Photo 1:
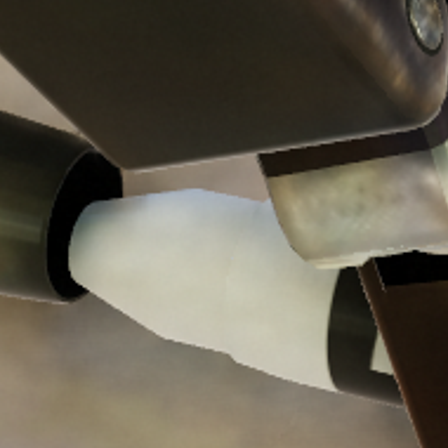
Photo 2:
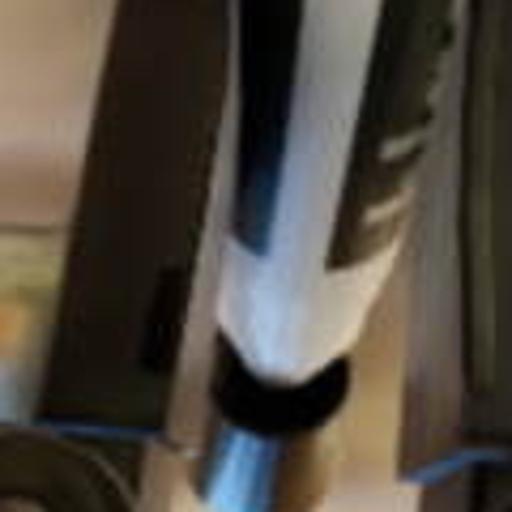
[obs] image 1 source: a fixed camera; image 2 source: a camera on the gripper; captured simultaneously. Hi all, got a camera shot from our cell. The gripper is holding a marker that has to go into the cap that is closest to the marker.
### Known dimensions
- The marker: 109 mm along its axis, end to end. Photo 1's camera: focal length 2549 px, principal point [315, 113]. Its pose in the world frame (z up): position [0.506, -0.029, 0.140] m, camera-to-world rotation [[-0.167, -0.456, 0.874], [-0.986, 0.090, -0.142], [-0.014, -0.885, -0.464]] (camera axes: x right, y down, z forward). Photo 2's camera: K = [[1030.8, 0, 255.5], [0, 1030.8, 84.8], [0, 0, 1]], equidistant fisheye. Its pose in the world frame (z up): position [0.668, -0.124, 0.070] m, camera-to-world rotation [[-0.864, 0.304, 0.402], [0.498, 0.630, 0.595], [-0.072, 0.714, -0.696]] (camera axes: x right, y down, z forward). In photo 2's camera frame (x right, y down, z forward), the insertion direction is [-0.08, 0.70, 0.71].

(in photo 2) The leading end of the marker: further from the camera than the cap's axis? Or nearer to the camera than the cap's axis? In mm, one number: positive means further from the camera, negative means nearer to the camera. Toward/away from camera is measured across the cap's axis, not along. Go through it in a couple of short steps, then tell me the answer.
Photo 2: leading end at [281, 353], cap at [278, 370]
Photo 1: leading end at [89, 242], cap at [84, 223]
Let g be the gap along the axis, d the offset away from photo 2's camera, and s the offset to the right in photo 2
s ≈ 0.0 mm
In photo 2 it looks 1.9 mm out along the axis: 0.49 g + 0.87 d = 1.9
In photo 1 it looks 0.8 mm out along the axis: 0.9 g + 0.21 d - 0.39 s = 0.8
Solving: g = 0.4 mm, d = 1.9 mm
So: 1.9
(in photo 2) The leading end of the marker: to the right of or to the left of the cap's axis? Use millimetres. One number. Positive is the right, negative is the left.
0.0
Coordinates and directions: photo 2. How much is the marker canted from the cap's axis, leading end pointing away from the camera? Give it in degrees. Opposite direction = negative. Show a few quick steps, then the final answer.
If it were straight, the marker would be seen about 30° from end-on
It's seen about 29° from end-on
Its rear end leans 30 - 29 = 1° nearer to the camera, so its leading end points further from the camera
So: 1
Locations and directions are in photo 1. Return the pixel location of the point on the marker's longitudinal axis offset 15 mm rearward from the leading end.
[230, 274]
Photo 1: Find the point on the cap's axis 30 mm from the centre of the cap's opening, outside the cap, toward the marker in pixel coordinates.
[372, 292]
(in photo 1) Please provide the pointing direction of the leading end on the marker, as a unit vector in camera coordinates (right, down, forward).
[-0.91, -0.18, 0.37]
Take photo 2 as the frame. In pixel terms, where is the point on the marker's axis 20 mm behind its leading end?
[301, 246]
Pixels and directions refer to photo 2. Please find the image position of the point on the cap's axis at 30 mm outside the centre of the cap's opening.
[312, 195]
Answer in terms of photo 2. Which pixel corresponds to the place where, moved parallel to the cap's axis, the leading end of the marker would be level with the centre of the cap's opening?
[281, 355]
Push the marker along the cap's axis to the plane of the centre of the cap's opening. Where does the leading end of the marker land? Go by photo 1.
[84, 241]
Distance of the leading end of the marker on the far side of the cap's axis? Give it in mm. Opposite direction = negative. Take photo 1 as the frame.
0.9
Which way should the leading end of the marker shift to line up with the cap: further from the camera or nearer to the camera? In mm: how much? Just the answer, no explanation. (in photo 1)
0.9 mm nearer
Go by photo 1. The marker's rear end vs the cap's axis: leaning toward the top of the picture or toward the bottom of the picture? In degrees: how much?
1 degree up
